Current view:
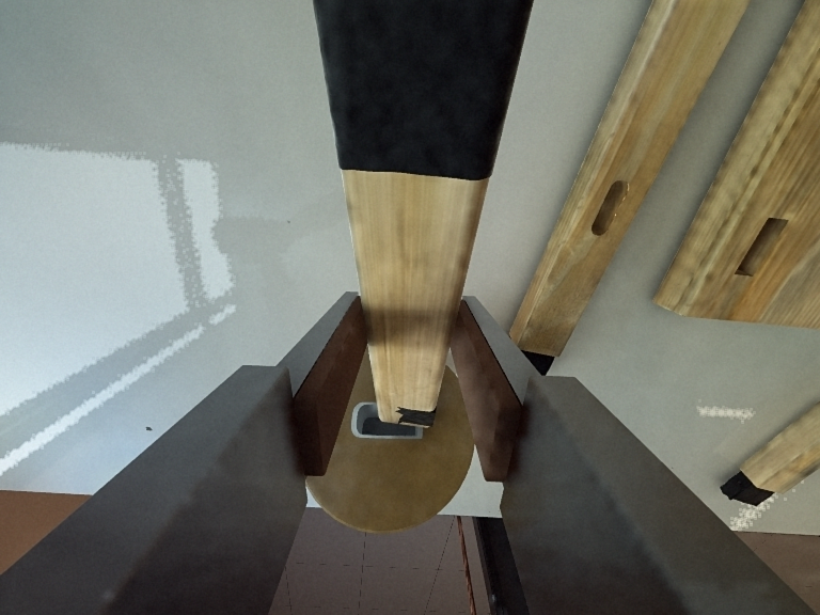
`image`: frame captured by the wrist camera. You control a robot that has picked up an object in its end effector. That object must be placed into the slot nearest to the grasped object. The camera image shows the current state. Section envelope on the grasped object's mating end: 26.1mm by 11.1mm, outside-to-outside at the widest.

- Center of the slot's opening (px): (387, 419)
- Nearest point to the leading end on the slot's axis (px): (387, 417)
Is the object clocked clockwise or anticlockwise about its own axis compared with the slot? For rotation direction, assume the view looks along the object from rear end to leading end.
Clockwise
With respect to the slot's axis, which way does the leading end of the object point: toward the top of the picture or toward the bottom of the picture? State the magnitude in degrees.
Down, 6°
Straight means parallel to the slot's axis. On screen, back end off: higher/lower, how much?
Higher, 6°
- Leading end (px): (405, 415)
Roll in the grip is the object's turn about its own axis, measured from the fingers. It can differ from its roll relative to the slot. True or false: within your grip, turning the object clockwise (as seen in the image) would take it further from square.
True
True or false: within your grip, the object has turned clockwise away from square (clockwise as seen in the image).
True
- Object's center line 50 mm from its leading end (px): (408, 359)
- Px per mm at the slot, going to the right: 2.1
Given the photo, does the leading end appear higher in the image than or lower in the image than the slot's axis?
Higher
